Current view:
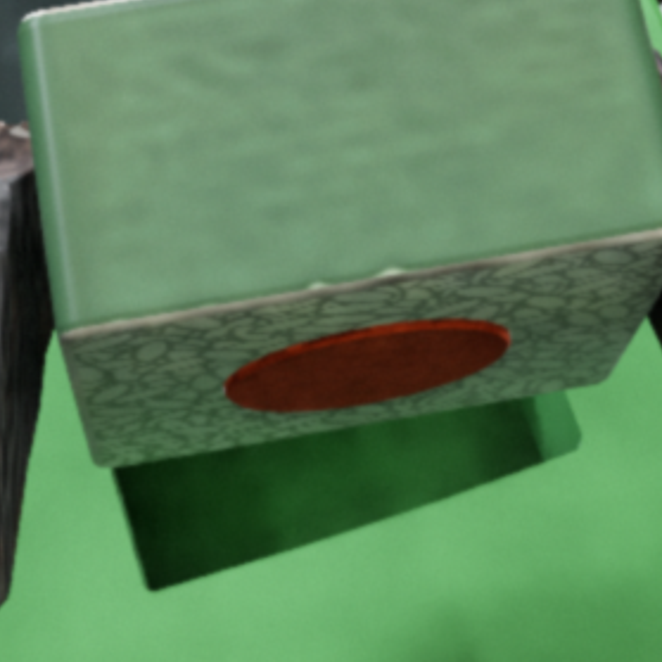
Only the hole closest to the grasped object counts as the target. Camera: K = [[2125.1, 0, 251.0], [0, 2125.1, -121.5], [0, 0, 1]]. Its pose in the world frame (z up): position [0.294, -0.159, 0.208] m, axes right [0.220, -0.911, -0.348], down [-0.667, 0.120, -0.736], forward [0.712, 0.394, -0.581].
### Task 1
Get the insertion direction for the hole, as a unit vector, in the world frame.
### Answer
[0.29, 0.37, -0.88]
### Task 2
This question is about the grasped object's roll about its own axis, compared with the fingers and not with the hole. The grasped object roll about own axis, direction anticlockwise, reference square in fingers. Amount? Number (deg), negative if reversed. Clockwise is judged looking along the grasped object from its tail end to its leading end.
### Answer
5
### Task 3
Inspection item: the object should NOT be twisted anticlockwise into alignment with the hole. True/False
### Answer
False
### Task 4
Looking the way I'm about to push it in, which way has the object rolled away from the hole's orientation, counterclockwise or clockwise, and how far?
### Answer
Clockwise, 8°.
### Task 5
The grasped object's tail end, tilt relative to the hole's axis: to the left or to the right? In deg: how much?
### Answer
1° right
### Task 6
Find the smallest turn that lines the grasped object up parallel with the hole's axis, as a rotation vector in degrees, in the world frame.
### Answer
[-2, 4, 1]
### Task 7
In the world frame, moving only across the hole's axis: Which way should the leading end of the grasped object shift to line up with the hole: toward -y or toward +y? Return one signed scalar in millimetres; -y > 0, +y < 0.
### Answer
-0.1
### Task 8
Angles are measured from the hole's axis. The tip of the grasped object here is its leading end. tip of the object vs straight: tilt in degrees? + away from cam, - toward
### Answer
+4°
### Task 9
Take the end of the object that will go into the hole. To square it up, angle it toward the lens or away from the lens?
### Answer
Toward the lens
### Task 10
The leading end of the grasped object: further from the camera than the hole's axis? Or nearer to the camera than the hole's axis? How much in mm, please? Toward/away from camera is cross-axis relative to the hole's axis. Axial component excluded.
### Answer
0.3 mm nearer
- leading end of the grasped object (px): [326, 282]
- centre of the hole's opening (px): [326, 394]
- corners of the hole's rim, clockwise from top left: [72, 340], [489, 205], [588, 450], [147, 599]
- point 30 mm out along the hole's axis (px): [324, 277]
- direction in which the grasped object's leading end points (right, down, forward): [0.01, 0.43, 0.90]
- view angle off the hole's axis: 16°
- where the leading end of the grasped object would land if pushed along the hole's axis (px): [327, 397]
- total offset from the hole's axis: 0.3 mm
